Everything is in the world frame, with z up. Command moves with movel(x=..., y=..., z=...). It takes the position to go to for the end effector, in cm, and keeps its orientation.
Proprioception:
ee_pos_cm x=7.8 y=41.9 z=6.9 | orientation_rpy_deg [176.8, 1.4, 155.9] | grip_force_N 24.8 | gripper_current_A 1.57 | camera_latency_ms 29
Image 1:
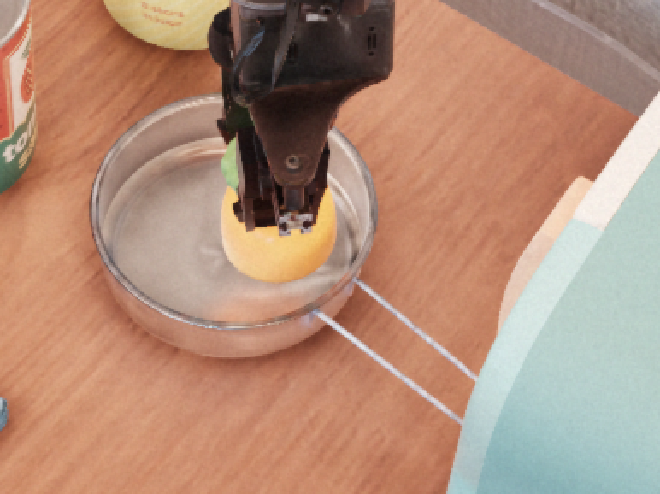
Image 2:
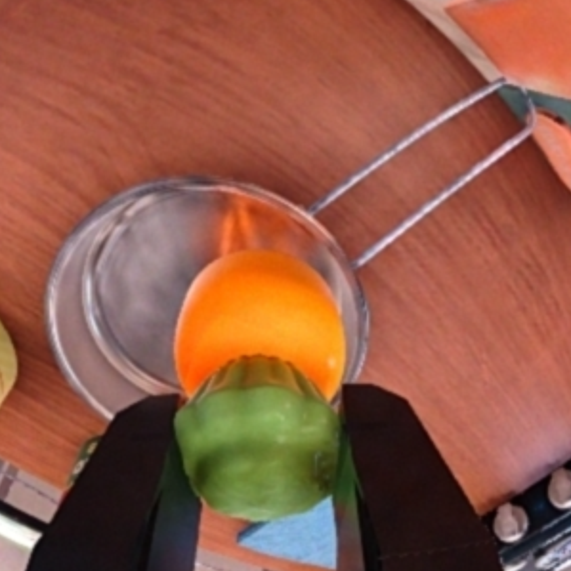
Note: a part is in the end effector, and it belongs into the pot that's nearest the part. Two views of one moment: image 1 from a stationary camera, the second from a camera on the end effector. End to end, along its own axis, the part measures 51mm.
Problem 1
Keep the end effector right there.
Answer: movel(x=7.8, y=41.9, z=6.9)
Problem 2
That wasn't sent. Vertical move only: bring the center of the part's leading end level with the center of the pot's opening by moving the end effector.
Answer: movel(x=7.8, y=41.9, z=6.3)
